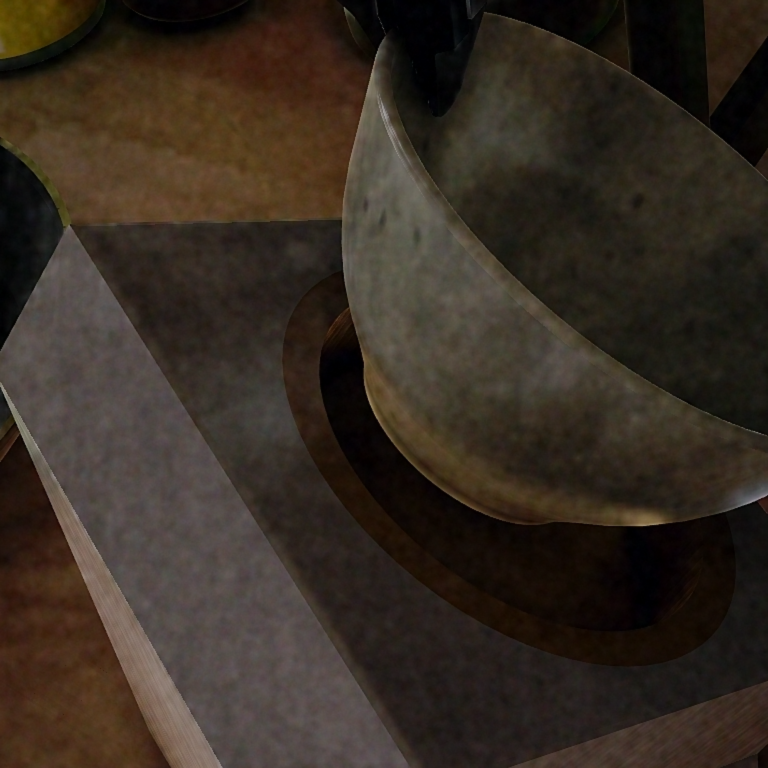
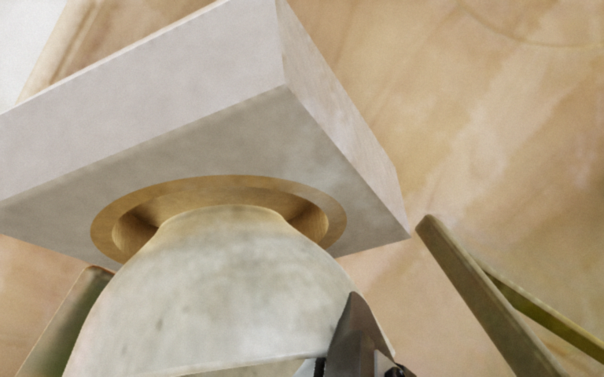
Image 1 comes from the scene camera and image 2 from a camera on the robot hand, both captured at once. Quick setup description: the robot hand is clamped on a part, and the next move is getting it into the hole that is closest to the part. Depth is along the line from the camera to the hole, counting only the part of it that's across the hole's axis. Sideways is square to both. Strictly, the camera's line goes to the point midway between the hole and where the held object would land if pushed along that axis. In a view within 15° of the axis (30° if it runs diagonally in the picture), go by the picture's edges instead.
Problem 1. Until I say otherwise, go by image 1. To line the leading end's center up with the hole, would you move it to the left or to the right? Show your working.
Leading end at [471, 426], hole at [517, 449]
Gap along the axis ≈ 1.7 mm
Pushed straight in, it lands at [467, 432]
Its miss has a component of 49.9 px to the left
Scale that way ≈ 5.14 px/mm
Offset = 49.9 / 5.14 = 9.7 mm
=> right
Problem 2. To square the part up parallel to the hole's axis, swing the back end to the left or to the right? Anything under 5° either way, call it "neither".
neither
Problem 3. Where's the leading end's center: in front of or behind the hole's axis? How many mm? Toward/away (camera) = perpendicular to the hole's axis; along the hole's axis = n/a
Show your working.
Image 1: leading end at [471, 426], hole at [517, 449]
Image 2: leading end at [222, 229], hole at [224, 237]
Let g be the gap along the axis, d the offset away from image 1's camera, and s the offset to the right in image 1
s ≈ -9.7 mm
In image 1 it looks -2.1 mm out along the axis: 0.83 g + 0.55 d + 0.01 s = -2.1
In image 2 it looks -0.6 mm across the axis (right is positive): 0.87 d - 0.5 s = -0.6
Solving: g = 1.7 mm, d = -6.3 mm
=> in front, 6.3 mm
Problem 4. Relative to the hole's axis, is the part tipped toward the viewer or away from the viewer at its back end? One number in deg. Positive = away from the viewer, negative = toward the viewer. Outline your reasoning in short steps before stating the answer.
If it were straight, the part would be seen about 56° from end-on
It's seen about 59° from end-on
Its back end leans 59 - 56 = 3° away from the viewer, so its leading end points toward the viewer
=> 3
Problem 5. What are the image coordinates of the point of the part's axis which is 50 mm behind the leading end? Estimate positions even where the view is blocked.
[625, 242]
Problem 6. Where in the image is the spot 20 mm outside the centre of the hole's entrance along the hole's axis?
[572, 381]
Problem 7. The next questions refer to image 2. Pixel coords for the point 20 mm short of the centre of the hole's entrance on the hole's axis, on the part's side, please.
[226, 283]
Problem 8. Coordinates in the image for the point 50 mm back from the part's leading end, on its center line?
[232, 362]
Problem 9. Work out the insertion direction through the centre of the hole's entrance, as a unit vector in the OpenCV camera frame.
[-0.11, -0.88, 0.47]
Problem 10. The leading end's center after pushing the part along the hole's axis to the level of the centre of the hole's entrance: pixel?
[222, 225]
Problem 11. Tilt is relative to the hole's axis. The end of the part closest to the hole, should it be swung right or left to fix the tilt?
It should be swung right.
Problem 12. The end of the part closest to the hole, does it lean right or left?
It leans left.
